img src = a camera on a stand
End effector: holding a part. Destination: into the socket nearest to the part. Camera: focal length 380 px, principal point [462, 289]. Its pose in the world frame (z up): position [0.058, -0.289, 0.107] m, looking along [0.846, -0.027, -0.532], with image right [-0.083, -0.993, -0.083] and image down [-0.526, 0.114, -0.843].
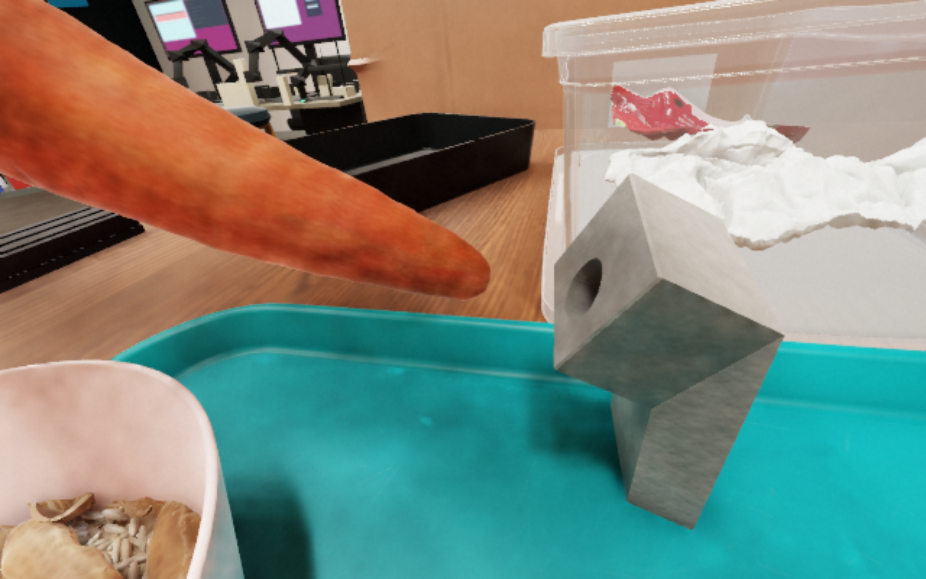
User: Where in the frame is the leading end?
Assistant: [489, 284]
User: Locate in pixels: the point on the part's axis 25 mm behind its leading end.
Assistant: [366, 231]
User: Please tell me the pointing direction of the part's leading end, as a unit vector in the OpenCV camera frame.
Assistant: [0.90, 0.37, 0.23]
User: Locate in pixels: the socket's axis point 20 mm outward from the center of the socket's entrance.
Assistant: [495, 250]
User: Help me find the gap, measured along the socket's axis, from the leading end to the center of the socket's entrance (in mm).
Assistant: 19 mm
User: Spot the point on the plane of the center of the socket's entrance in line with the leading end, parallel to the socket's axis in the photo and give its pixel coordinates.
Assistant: [573, 320]
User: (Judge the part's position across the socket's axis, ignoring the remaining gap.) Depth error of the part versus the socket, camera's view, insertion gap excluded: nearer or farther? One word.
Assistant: nearer
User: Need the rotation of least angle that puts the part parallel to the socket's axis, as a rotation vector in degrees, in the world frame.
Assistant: [-2, 2, -3]
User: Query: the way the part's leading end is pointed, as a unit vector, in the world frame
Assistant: [-0.08, -0.86, -0.51]
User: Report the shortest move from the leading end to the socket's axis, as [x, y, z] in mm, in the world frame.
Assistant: [4.3, -3.2, 4.4]
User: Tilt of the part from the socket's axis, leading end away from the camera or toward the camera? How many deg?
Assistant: away, 4°
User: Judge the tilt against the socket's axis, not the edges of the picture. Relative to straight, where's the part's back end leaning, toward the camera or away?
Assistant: It's leaning toward the camera.
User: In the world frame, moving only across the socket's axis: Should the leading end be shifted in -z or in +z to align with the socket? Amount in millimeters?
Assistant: +z, 4 mm
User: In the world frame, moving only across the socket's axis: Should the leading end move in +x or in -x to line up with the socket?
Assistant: +x
